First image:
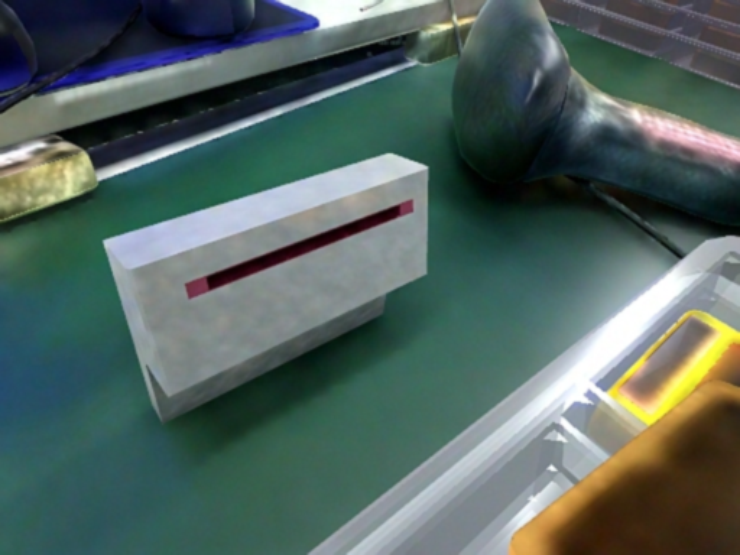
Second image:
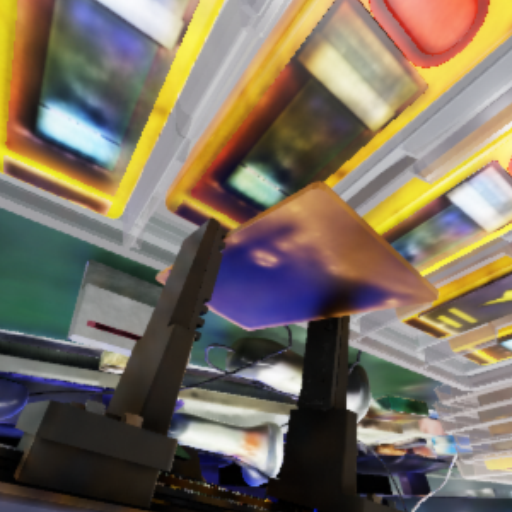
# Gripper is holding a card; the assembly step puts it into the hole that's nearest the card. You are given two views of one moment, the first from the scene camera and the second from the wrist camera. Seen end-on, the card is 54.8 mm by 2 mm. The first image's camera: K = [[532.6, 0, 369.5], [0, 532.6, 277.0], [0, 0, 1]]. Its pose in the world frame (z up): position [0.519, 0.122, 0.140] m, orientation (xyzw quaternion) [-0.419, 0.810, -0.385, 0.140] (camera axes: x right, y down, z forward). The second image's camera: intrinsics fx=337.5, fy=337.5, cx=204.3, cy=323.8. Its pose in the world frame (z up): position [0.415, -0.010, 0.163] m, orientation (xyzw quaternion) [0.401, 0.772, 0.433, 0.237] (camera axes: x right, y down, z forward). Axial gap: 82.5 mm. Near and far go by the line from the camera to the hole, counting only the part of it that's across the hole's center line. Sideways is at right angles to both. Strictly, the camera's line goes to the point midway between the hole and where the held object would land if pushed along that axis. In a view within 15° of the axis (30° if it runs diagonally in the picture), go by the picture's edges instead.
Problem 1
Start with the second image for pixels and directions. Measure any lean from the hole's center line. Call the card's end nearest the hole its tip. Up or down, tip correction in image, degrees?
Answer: Down 4.3°
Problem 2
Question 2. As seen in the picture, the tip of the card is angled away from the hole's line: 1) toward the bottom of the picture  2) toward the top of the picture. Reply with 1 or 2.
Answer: 2
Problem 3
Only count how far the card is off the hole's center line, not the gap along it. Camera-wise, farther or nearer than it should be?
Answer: Farther
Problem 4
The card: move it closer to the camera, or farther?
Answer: Closer
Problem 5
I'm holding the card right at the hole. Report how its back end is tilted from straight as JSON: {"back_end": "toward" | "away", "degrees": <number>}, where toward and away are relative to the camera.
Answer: {"back_end": "toward", "degrees": 3.5}
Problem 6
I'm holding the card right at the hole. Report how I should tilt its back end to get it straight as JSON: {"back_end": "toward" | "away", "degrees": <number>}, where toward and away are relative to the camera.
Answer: {"back_end": "away", "degrees": 3.5}
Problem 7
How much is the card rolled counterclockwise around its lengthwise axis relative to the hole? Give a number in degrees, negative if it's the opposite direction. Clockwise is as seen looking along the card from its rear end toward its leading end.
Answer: -7.1
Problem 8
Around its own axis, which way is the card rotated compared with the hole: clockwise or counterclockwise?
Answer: clockwise
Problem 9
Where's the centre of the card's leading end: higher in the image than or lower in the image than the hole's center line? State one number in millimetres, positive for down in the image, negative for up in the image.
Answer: -0.5
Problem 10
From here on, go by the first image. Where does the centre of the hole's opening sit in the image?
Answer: (314, 243)
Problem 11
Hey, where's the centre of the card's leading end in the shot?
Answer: (627, 448)
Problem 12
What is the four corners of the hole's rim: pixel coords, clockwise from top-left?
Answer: (206, 276), (400, 204), (400, 216), (209, 290)
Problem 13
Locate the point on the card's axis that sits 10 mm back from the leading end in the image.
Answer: (701, 490)
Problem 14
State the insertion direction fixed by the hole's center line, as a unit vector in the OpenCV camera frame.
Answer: [-0.62, -0.39, 0.68]
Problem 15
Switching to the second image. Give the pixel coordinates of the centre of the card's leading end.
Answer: (204, 305)
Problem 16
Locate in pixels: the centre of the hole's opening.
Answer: (136, 337)
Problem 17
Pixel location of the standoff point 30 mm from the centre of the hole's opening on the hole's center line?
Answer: (155, 328)
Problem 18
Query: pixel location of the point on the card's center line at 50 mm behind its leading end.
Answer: (282, 281)
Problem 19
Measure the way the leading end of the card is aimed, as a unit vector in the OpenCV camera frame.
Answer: [-0.53, 0.12, 0.84]
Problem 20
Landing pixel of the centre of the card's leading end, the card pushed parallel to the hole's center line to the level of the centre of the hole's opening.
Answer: (137, 336)
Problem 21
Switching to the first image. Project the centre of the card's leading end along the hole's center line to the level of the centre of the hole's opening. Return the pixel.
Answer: (313, 246)
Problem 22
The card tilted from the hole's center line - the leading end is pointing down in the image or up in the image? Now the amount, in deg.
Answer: down, 3.8°
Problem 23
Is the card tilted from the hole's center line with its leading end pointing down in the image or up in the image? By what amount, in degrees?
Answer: down, 3.8°
